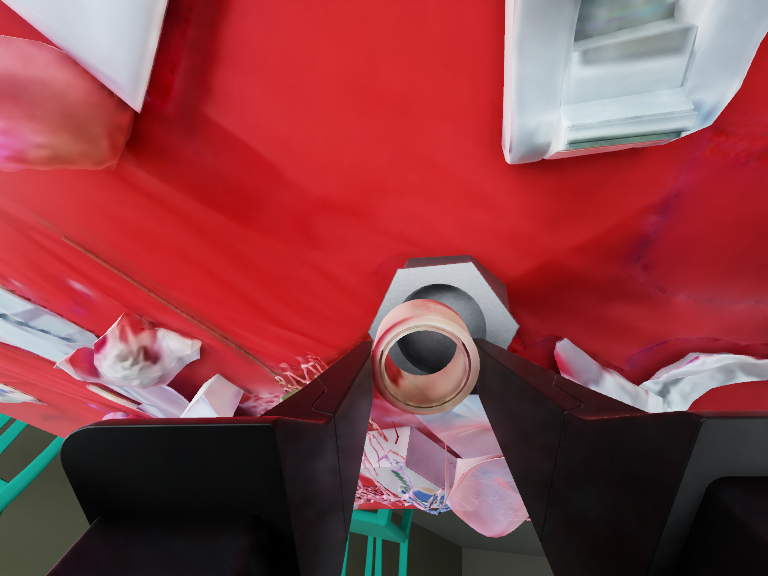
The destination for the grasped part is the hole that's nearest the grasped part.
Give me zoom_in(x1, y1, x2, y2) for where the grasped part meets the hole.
zoom_in(310, 250, 490, 430)
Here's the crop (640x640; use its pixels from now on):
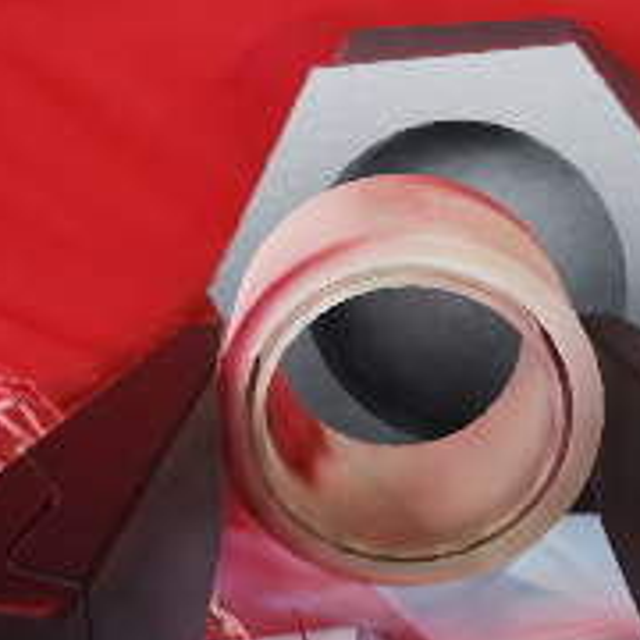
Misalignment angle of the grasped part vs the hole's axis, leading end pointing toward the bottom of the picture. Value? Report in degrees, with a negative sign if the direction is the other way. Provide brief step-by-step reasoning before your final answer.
Leading end at (398, 332)
10 mm back along its center line: (403, 378)
If it were straight, that would be at (386, 350)
The difference has a component of 28.1 px toward the bottom of the picture
At about 10.03 px/mm, that's 28.1 / 10.03 = 2.8 mm
Its tail end leans asin(2.8 / 10) = 16° that way, so its leading end points toward the top of the picture
Final answer: -16
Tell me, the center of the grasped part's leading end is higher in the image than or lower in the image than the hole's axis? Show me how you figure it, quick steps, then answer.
Leading end at (398, 332), hole at (458, 282)
Gap along the axis ≈ 8.0 mm
Pushed straight in, it lands at (405, 320)
Its miss has a component of 40.2 px toward the bottom of the picture
Scale that way ≈ 8.63 px/mm
Offset = 40.2 / 8.63 = 4.7 mm
Final answer: lower
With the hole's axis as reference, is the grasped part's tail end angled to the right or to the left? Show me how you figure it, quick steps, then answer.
Leading end at (398, 332)
10 mm back along its center line: (403, 378)
If it were straight, that would be at (386, 350)
The difference has a component of 16.4 px to the right
At about 10.04 px/mm, that's 16.4 / 10.04 = 1.6 mm
Its tail end leans asin(1.6 / 10) = 9° that way, so its leading end points to the left
Final answer: right
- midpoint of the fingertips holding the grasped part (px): (378, 365)
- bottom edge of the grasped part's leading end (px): (395, 479)
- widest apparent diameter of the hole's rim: 332 px
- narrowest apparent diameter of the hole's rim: 319 px
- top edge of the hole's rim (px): (458, 119)
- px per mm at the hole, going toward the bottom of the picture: 8.7
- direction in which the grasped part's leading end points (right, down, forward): [0.07, -0.27, 0.96]
